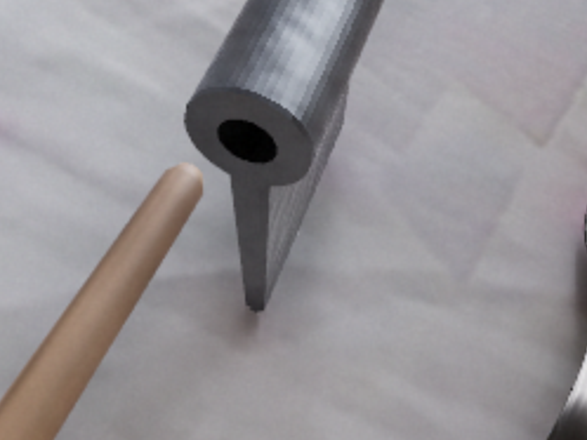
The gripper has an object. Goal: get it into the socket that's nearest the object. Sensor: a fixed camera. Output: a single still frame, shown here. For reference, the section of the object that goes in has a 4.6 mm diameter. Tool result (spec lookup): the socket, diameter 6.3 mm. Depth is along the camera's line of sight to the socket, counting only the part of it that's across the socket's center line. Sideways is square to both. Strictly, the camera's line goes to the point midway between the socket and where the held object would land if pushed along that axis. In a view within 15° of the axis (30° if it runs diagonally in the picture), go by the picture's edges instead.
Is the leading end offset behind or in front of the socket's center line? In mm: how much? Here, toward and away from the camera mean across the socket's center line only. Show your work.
Leading end at [191, 171], socket at [247, 141]
Gap along the axis ≈ 8.5 mm
Pushed straight in, it lands at [227, 104]
Its miss has a component of 23.6 px toward the viewer
Scale that way ≈ 6.17 px/mm
Offset = 23.6 / 6.17 = 3.8 mm
Answer: in front, 3.8 mm

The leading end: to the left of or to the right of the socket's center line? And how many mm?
left, 3.3 mm

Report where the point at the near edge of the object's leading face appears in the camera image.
[196, 161]

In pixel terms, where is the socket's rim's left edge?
[218, 126]

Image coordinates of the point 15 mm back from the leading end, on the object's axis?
[101, 307]

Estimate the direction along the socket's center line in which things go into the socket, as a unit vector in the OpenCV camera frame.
[0.32, -0.79, 0.53]

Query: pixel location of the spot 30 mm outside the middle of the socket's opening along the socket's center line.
[109, 416]

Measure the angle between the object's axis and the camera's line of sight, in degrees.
59 degrees
